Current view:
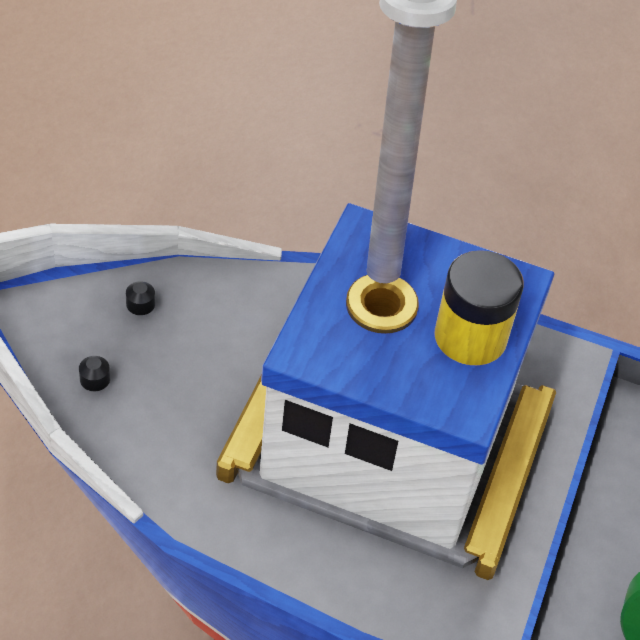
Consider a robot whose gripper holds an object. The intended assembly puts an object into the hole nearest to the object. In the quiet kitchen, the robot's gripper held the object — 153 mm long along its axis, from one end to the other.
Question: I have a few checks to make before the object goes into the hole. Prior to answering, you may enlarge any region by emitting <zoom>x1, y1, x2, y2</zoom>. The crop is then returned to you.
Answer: <zoom>270, 190, 430, 350</zoom>
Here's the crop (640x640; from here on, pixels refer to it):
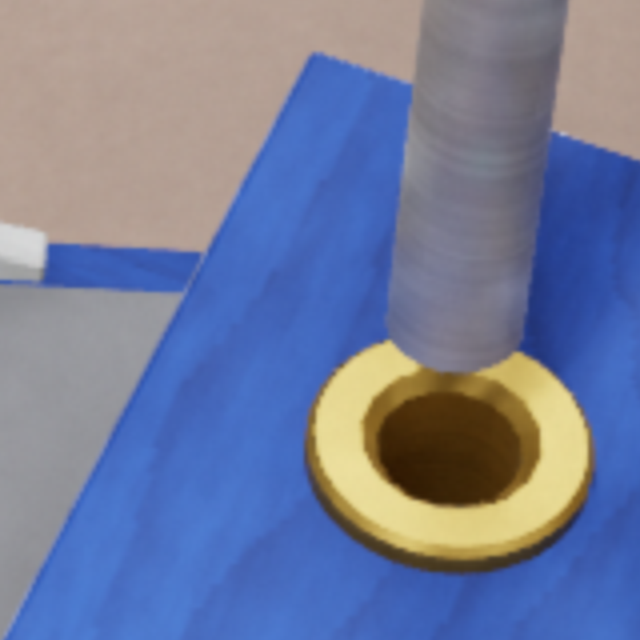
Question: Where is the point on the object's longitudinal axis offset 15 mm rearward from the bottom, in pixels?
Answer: (476, 152)
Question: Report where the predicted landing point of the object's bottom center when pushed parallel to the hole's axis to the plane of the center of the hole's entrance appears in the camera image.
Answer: (442, 397)
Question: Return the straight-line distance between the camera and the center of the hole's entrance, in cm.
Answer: 32.9 cm
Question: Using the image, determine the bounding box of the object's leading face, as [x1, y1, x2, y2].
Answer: [388, 305, 514, 392]
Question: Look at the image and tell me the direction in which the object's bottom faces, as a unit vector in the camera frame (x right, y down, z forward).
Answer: [-0.06, 0.71, 0.70]
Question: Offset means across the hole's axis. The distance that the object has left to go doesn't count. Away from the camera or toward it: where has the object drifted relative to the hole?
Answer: Away from it
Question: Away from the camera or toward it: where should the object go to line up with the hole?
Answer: Toward it
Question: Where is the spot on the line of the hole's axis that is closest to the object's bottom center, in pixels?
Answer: (460, 389)
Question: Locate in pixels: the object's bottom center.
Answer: (451, 348)
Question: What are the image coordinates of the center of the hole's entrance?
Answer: (451, 438)
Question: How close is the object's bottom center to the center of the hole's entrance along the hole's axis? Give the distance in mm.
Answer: 4.5 mm
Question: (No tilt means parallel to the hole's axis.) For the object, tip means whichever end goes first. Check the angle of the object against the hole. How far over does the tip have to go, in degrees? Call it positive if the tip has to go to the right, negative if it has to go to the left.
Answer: -2°
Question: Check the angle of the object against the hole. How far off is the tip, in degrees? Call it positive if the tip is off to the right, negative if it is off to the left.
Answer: +2°
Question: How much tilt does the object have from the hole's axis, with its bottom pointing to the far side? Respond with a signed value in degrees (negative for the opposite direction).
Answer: -7
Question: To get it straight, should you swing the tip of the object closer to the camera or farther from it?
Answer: farther
